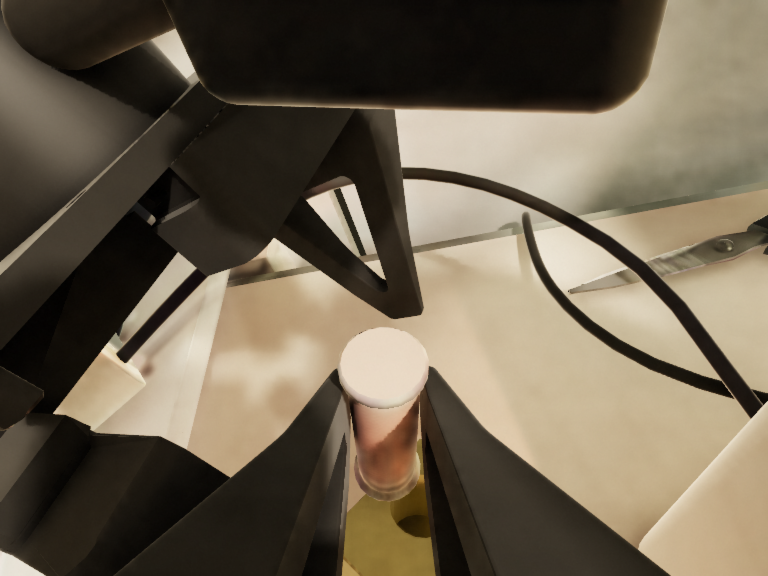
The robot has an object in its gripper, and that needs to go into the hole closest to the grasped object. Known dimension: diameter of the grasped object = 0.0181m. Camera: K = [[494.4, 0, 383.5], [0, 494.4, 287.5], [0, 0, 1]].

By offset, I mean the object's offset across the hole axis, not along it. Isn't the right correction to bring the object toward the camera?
No
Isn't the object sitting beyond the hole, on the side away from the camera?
No
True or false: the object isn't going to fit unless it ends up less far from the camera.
False
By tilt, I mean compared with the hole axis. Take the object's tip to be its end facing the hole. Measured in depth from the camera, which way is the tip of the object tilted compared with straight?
Away from the camera
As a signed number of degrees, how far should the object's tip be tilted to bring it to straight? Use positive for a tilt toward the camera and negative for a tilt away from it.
+9°
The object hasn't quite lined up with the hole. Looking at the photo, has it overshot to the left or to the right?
It has overshot to the left.
